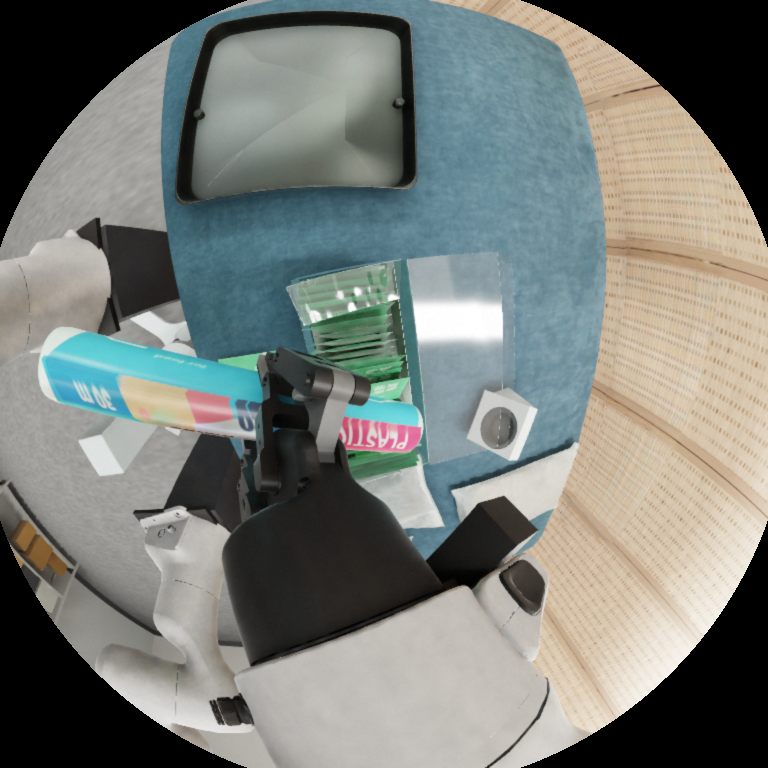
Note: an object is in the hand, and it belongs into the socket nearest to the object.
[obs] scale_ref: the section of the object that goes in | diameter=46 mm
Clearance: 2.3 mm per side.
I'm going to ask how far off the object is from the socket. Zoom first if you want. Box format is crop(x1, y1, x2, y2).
crop(280, 330, 550, 600)
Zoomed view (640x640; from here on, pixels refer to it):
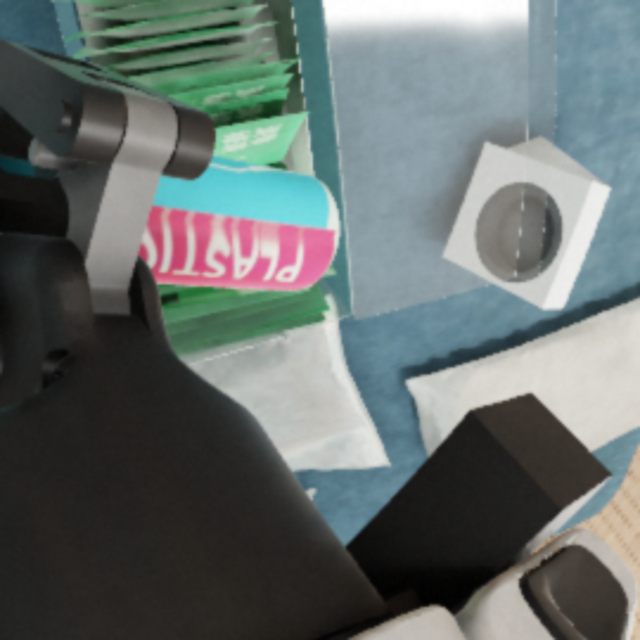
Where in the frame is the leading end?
[299, 232]
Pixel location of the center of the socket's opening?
[517, 232]
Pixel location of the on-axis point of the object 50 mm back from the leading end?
[196, 219]
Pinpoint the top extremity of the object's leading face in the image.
[308, 176]
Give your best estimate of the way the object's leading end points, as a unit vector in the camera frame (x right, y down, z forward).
[0.77, 0.19, 0.61]
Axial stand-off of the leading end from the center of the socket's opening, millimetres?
Hard to tell at this size: probably 176 to 219 mm. A closer look would settle it.
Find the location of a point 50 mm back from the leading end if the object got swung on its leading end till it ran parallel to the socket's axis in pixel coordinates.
[196, 217]
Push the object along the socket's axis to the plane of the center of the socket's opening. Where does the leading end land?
[522, 259]
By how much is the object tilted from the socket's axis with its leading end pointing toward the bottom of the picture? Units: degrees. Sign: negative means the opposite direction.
-1
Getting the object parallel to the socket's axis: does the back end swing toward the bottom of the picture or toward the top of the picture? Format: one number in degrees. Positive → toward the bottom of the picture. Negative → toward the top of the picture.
-1
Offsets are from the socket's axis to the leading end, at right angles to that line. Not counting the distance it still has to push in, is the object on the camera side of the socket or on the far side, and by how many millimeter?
On the camera side, 7 mm.
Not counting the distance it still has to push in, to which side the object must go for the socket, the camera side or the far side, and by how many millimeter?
To the far side, 7 mm.
